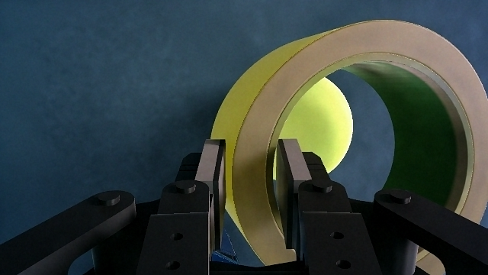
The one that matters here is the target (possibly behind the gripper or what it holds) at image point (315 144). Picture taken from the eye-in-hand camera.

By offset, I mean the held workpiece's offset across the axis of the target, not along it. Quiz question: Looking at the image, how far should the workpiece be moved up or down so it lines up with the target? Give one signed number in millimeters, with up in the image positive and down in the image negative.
-4.6 mm
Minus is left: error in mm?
-5.2 mm
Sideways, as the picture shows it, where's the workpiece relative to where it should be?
Too far left
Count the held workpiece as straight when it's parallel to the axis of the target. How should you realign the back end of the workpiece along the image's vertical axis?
Tilt it down
